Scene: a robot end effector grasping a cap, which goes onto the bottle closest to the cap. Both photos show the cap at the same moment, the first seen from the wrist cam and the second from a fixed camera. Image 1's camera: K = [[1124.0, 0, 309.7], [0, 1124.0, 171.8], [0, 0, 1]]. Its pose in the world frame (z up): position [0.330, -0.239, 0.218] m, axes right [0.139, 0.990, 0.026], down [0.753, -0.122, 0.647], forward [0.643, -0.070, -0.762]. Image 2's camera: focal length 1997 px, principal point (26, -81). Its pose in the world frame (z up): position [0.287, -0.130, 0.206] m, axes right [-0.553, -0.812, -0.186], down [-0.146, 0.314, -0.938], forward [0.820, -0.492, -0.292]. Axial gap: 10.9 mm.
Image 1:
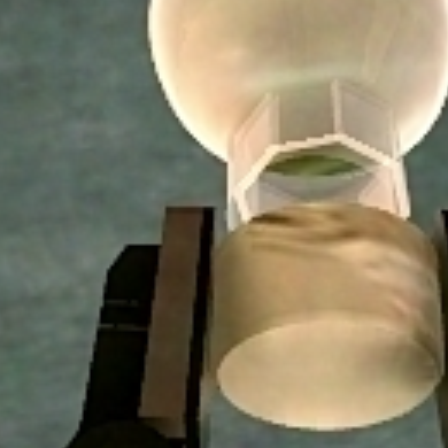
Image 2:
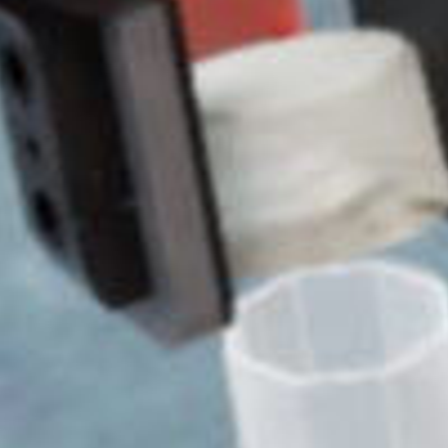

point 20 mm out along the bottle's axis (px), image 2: (310, 152)
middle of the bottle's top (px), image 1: (323, 203)
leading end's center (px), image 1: (325, 271)
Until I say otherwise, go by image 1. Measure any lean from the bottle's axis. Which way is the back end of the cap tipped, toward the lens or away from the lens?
Away from the lens
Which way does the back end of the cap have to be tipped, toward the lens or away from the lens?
Toward the lens
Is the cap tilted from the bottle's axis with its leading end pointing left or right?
right
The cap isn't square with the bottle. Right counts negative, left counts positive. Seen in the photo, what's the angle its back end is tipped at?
2°
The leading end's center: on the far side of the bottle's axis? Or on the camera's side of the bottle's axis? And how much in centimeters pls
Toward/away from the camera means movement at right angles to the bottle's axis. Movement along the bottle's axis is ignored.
0.29 cm to the far side
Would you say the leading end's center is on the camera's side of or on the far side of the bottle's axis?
far side
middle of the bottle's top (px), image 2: (337, 320)
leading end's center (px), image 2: (307, 221)
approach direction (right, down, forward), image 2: [0.19, 0.94, 0.29]
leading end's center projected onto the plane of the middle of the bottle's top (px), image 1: (323, 218)
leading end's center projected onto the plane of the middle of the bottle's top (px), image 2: (322, 310)
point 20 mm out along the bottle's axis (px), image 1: (328, 304)
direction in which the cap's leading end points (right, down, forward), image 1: [-0.01, -0.77, 0.63]
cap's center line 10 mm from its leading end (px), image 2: (286, 132)
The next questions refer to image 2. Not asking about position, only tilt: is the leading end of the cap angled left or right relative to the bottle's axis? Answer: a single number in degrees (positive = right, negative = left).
4
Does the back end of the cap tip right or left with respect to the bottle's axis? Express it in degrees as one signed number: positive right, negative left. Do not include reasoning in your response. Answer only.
-4
